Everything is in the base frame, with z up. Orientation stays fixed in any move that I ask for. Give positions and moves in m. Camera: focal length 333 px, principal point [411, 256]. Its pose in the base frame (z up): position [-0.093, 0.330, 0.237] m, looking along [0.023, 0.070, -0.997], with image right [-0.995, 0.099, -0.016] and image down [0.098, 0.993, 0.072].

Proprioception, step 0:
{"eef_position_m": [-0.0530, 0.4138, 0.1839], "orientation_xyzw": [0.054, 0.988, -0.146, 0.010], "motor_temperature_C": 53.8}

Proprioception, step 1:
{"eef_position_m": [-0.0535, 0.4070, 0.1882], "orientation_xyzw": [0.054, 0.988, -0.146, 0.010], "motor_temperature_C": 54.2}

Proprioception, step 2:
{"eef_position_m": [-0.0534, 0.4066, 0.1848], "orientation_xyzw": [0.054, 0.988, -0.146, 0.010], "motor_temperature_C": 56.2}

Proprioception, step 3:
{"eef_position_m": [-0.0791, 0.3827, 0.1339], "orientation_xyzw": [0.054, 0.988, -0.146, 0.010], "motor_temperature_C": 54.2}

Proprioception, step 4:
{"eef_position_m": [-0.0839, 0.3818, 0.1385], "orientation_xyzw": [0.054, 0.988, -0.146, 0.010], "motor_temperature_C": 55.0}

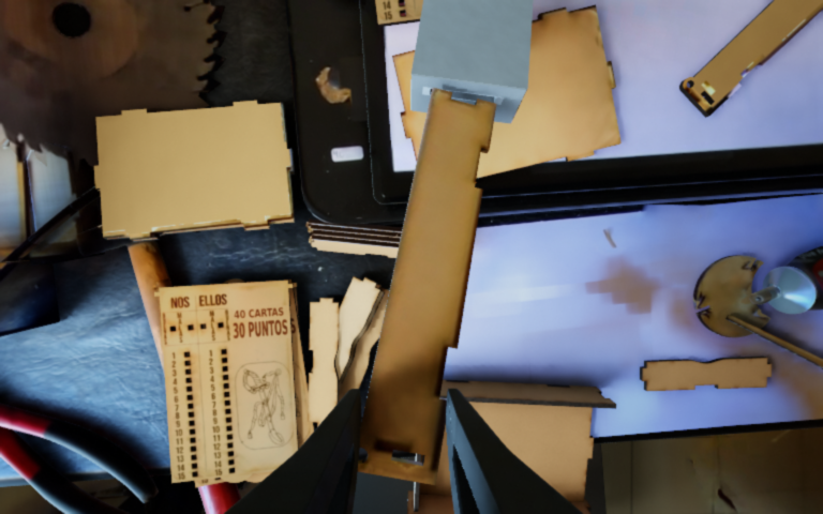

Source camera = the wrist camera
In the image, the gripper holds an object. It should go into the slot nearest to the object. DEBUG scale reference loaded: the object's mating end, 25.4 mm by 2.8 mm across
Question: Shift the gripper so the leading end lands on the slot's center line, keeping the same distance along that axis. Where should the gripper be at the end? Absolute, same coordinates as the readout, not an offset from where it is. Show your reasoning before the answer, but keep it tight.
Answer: Now at [-0.0839, 0.3818, 0.1385]
Move by [0.0006, 0.0010, -0.0033]
x: -0.0839 + 0.0006 = -0.0833
y: 0.3818 + 0.0010 = 0.3828
z: 0.1385 - 0.0033 = 0.1352
Answer: [-0.0833, 0.3828, 0.1352]
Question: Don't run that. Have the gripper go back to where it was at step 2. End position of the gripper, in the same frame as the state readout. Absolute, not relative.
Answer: [-0.0534, 0.4066, 0.1848]
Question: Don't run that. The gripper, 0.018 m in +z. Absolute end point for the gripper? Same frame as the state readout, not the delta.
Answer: [-0.0839, 0.3818, 0.1565]
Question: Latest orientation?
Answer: [0.054, 0.988, -0.146, 0.010]
